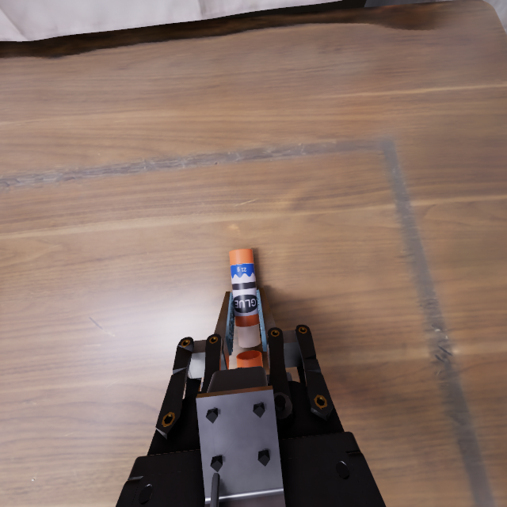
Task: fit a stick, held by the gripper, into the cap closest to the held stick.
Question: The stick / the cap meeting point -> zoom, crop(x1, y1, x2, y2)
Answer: crop(190, 250, 320, 380)
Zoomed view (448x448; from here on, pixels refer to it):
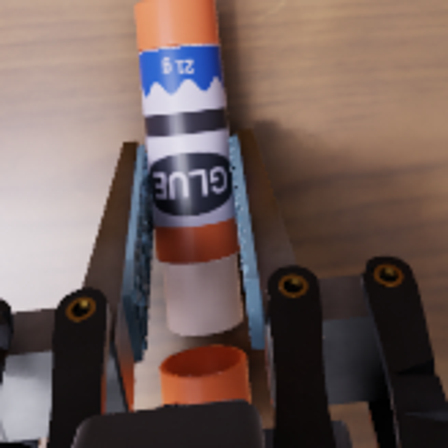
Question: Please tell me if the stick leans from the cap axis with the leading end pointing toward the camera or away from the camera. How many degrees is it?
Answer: Away, 3 degrees
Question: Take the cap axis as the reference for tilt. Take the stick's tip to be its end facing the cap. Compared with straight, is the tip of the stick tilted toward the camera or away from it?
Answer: The tip is tilted 3° away from the camera.
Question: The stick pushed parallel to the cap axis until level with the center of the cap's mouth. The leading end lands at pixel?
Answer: (209, 357)
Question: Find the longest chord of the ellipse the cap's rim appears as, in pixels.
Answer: 78 px
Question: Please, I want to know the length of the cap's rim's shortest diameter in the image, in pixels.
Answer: 27 px
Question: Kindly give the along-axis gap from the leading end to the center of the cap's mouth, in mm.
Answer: 10.3 mm
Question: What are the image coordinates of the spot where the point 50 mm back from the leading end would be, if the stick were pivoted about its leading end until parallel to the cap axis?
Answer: (189, 153)
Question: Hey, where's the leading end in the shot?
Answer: (205, 321)
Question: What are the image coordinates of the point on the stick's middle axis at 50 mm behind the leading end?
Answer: (189, 153)
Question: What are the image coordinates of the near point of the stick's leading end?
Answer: (207, 335)
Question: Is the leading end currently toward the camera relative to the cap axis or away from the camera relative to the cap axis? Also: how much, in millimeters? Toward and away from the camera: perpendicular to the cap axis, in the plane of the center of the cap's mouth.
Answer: Unclear from this view: somewhere between 2.0 mm toward and 9.0 mm away. A closer look or another angle would help.
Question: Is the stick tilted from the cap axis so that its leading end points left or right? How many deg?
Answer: 0 degrees
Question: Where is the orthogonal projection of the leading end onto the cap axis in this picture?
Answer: (199, 323)
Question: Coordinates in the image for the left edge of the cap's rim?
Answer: (163, 366)
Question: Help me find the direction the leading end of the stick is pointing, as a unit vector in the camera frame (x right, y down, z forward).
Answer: [0.10, 0.99, -0.13]
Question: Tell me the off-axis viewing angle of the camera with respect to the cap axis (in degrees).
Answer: 72 degrees
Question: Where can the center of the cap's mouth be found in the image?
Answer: (202, 360)
